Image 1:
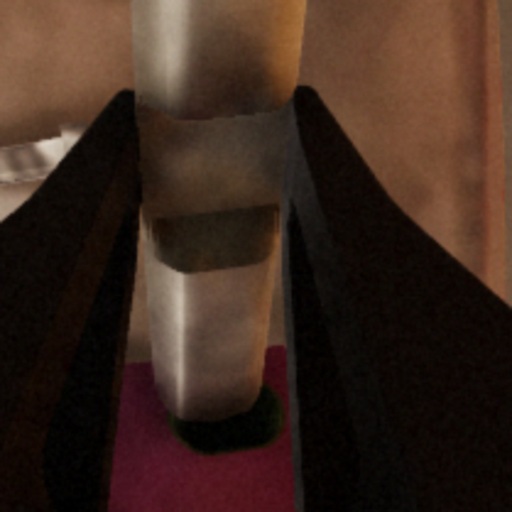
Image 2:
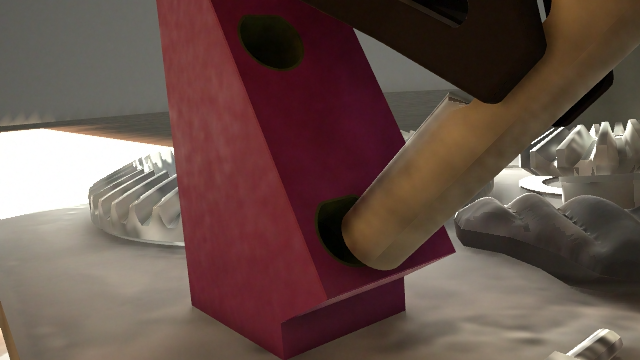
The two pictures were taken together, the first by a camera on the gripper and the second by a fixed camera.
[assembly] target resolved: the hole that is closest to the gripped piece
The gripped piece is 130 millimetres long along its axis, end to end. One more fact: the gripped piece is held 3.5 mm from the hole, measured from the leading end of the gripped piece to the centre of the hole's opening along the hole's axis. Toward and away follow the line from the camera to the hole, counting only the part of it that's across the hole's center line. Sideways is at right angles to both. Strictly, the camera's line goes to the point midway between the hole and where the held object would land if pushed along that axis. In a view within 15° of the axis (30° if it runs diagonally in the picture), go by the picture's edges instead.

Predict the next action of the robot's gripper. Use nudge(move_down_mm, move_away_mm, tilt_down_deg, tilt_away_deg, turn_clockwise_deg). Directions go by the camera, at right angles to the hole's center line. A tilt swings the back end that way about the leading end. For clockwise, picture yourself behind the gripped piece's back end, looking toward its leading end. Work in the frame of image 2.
nudge(-5.9, -1.3, 11, -5, 0)

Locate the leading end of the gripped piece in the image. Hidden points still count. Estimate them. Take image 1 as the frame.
(207, 382)

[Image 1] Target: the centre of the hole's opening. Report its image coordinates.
(226, 413)

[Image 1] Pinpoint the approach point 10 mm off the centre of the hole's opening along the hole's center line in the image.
(227, 381)

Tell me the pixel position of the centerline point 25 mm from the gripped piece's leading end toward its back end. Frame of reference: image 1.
(209, 314)

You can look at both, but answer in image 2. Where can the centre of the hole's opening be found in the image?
(349, 228)

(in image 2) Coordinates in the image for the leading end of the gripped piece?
(371, 240)

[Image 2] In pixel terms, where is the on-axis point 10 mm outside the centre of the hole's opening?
(369, 215)

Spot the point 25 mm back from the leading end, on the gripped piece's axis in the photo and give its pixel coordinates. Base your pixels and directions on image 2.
(422, 187)

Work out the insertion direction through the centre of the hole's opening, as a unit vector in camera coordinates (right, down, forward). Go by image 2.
[-0.48, 0.41, 0.78]

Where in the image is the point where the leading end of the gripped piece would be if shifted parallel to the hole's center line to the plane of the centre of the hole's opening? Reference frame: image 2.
(364, 244)

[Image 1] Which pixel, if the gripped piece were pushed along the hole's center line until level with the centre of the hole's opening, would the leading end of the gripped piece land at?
(207, 394)

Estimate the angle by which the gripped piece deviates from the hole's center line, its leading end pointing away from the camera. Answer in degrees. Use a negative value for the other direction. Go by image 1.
12.0

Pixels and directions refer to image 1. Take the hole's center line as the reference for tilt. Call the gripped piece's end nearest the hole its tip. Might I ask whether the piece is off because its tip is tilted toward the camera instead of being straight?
No
